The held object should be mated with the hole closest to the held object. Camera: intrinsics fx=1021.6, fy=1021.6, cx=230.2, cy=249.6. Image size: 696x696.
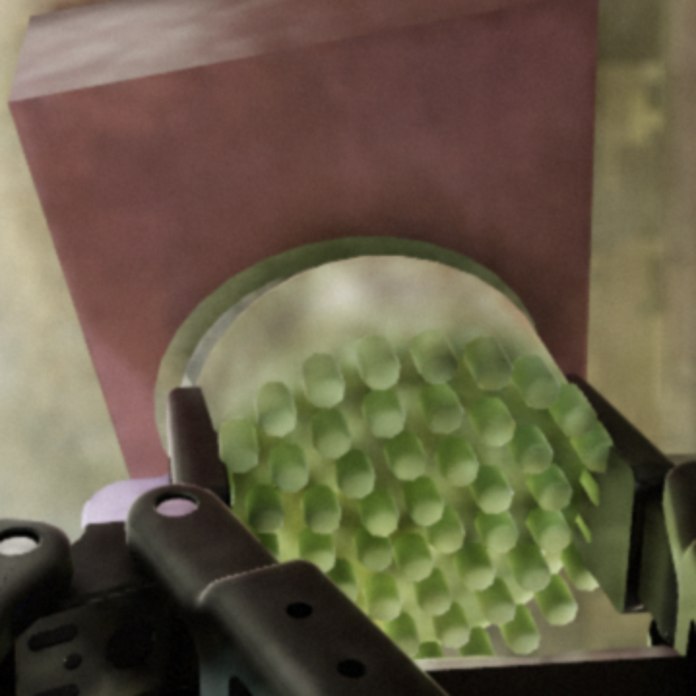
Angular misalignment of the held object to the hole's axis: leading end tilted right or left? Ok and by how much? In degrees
Left, 2°
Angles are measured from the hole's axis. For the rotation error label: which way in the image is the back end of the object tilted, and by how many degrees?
Right, 2°
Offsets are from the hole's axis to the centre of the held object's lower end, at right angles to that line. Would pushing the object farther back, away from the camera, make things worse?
No
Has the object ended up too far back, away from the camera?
No
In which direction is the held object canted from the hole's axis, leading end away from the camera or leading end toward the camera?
Away
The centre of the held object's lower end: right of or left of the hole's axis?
Right
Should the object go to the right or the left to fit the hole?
It should go to the left.
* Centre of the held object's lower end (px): (365, 402)
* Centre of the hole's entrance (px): (349, 399)
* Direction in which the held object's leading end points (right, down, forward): [-0.07, -0.45, 0.89]
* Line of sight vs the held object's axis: 37°
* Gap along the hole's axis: 10.2 mm
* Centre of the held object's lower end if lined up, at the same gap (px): (358, 438)
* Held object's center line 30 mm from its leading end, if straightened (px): (401, 539)
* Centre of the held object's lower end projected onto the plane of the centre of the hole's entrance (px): (355, 364)
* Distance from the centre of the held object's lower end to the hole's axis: 8.6 mm
